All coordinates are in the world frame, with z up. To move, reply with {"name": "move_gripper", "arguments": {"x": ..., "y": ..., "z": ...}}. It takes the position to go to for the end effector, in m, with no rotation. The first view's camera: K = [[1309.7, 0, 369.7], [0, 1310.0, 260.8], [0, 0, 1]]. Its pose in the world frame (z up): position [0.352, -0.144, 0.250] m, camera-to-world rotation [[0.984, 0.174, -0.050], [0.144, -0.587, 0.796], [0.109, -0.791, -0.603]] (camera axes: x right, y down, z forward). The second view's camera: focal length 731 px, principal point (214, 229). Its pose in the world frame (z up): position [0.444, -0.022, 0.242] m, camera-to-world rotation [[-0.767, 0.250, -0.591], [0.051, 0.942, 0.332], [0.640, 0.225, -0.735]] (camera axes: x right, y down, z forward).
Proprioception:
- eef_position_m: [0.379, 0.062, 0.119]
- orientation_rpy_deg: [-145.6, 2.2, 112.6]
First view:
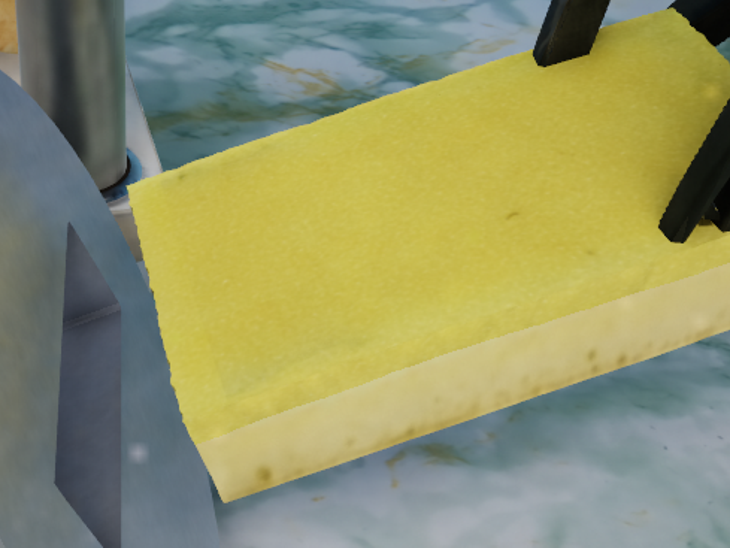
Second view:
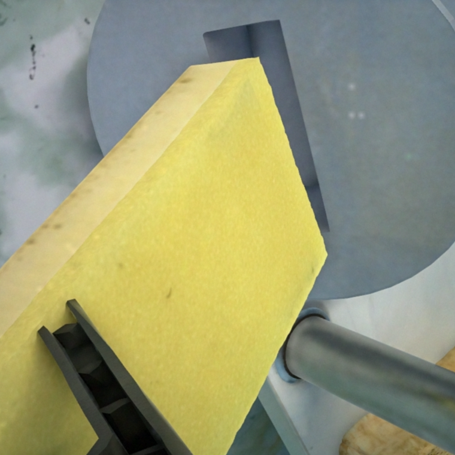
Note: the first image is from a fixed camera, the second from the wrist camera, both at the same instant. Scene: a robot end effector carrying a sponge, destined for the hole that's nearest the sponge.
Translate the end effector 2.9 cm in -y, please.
{"name": "move_gripper", "arguments": {"x": 0.379, "y": 0.033, "z": 0.119}}
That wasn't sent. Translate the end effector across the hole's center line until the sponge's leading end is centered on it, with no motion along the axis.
{"name": "move_gripper", "arguments": {"x": 0.381, "y": 0.062, "z": 0.115}}
